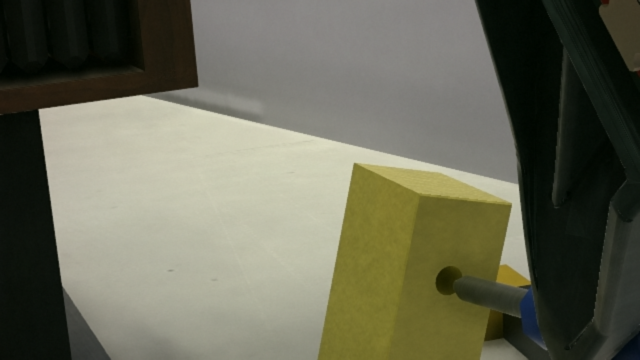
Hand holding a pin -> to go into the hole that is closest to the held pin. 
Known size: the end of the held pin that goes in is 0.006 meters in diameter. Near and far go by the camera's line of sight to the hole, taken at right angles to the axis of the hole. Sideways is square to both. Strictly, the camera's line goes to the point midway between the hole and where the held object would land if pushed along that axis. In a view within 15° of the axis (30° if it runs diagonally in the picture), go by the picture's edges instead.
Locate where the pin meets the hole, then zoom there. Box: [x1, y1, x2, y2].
[400, 210, 550, 360]
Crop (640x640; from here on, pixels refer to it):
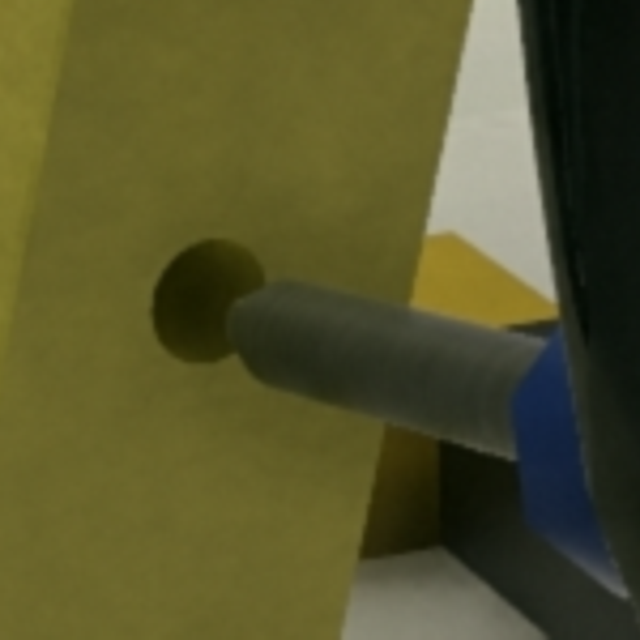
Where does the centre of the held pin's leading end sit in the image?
(248, 323)
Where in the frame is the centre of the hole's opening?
(209, 301)
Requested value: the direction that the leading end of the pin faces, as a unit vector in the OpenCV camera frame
[-0.31, -0.03, 0.95]
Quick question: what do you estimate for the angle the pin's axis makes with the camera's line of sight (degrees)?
26°
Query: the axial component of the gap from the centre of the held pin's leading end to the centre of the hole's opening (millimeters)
4 mm
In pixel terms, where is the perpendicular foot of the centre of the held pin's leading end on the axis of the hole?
(243, 322)
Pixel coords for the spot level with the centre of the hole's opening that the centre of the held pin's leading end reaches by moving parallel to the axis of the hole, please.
(213, 303)
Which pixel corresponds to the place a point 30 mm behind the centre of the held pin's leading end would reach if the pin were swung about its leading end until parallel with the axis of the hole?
(554, 504)
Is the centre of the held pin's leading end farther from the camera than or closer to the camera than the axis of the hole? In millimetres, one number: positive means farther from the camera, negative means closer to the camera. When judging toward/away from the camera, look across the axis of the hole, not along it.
0
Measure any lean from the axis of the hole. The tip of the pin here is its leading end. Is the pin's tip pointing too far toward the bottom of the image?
Yes
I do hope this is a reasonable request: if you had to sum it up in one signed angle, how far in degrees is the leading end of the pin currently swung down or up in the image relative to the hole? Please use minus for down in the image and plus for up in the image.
-7°
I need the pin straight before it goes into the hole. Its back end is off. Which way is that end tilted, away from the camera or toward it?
Toward the camera.
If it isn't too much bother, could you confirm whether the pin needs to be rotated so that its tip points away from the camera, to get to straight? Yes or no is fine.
No
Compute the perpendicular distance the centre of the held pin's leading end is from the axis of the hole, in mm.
0 mm
